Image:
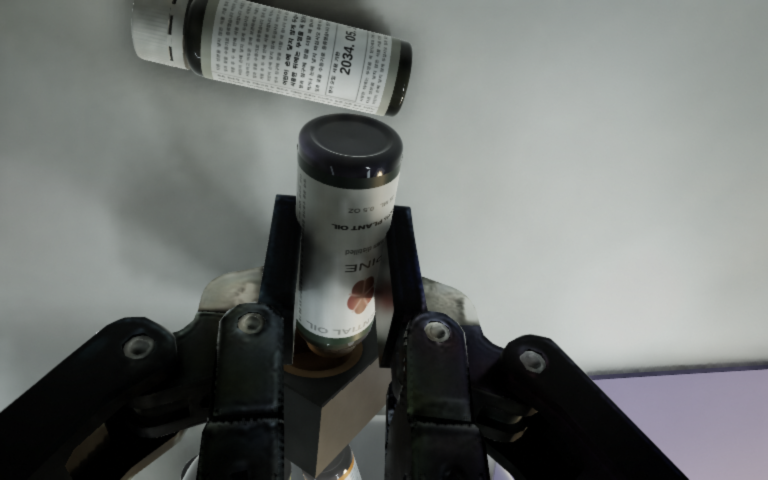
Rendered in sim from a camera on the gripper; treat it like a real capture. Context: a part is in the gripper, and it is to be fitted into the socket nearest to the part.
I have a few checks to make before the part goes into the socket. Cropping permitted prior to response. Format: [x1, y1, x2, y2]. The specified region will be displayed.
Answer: [60, 40, 480, 460]
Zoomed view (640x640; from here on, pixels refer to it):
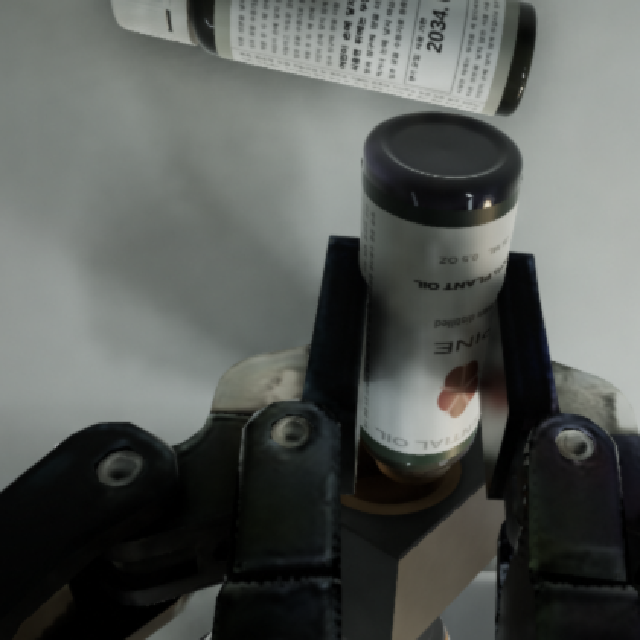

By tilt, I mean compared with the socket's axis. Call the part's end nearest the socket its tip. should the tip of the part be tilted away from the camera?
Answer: no

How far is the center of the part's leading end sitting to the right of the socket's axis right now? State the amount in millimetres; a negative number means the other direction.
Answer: +5

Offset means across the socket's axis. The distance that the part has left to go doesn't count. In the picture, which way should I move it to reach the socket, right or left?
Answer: left

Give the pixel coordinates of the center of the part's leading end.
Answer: (413, 452)

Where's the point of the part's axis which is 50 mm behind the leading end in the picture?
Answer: (434, 255)

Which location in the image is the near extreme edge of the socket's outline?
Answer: (383, 504)

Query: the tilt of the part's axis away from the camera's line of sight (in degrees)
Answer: 39 degrees

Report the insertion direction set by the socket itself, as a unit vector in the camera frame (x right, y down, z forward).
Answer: [-0.12, 0.90, 0.43]

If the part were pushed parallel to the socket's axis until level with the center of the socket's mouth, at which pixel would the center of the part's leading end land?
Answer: (412, 466)

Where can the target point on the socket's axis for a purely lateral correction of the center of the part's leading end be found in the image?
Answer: (389, 450)

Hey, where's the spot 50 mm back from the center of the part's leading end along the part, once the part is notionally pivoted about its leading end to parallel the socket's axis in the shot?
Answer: (435, 220)

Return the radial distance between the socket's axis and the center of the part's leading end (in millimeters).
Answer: 5 mm
